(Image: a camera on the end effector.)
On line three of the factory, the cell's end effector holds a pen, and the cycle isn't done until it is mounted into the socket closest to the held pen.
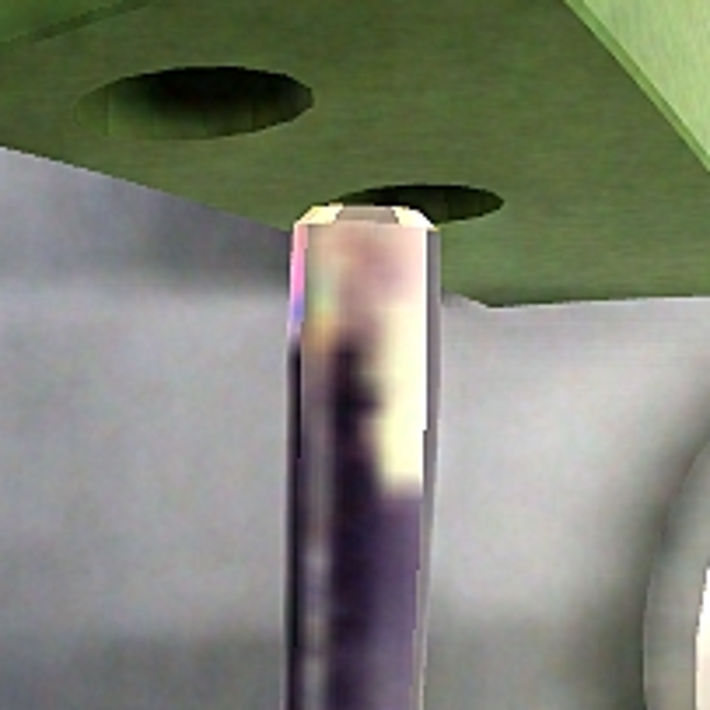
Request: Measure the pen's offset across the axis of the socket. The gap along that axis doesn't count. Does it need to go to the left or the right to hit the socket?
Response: left

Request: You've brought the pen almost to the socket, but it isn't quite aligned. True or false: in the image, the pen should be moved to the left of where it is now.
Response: True

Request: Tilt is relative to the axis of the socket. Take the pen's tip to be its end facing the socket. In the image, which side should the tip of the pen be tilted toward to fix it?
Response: Left

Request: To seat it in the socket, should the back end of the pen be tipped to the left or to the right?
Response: right

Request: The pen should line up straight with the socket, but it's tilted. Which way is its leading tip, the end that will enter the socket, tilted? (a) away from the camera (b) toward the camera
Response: b
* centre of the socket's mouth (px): (192, 106)
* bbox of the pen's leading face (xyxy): [293, 202, 439, 218]
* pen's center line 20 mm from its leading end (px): (359, 502)
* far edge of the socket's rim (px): (201, 140)
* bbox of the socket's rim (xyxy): [71, 66, 313, 141]
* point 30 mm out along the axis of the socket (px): (223, 536)
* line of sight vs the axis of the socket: 71°
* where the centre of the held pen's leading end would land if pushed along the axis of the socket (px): (356, 95)
